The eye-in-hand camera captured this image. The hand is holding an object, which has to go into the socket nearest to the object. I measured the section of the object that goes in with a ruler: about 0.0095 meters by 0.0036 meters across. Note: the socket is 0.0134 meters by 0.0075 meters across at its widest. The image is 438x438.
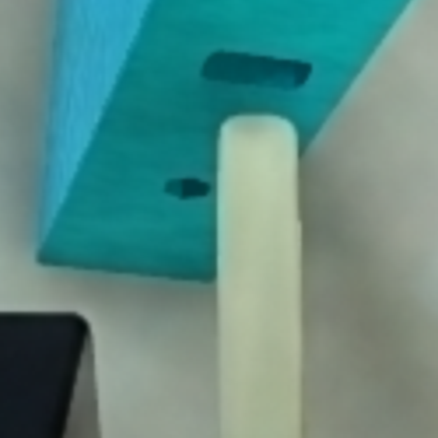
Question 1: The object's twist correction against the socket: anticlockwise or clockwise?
The twist correction is clockwise.
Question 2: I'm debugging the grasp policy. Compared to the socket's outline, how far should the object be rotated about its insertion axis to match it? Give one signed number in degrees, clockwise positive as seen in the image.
14°
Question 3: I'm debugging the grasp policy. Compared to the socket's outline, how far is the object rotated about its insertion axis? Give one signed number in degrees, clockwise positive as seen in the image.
-14°
